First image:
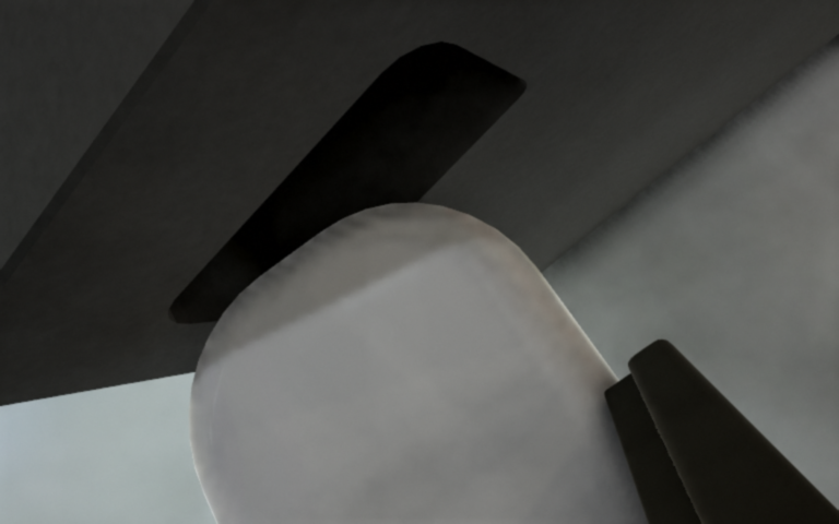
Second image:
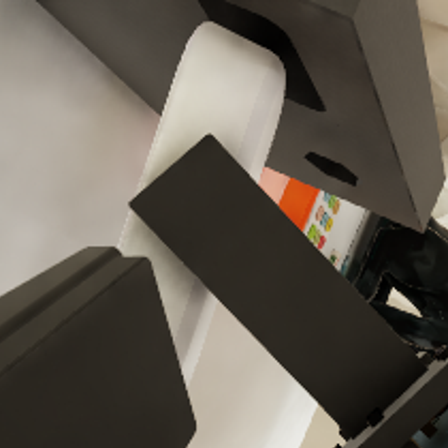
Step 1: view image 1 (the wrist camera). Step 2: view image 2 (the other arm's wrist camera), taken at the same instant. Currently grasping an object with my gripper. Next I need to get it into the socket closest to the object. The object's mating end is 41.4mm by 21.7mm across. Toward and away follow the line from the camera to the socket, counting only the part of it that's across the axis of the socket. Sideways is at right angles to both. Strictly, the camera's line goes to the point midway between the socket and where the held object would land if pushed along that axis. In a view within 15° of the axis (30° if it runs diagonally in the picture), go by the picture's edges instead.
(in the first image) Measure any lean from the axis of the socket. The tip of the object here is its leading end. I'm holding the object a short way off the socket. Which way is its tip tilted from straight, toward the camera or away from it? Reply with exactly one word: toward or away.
away
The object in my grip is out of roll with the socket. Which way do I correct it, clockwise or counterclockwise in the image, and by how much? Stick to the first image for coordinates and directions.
Counterclockwise, by 20°.
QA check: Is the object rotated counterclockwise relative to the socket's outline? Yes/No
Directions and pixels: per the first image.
No
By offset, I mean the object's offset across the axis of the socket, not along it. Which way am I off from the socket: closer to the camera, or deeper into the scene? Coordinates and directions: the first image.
Deeper into the scene.
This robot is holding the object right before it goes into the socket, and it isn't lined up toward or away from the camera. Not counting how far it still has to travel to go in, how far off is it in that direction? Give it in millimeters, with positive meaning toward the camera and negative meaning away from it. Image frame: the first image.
-5 mm
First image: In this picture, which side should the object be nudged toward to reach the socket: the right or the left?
It should be nudged toward the right.
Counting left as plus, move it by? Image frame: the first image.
-7 mm
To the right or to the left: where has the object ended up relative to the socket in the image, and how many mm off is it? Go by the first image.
To the left, 7 mm
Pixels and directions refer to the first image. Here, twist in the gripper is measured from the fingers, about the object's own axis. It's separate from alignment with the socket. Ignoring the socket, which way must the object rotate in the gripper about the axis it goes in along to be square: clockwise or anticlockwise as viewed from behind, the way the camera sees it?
anticlockwise
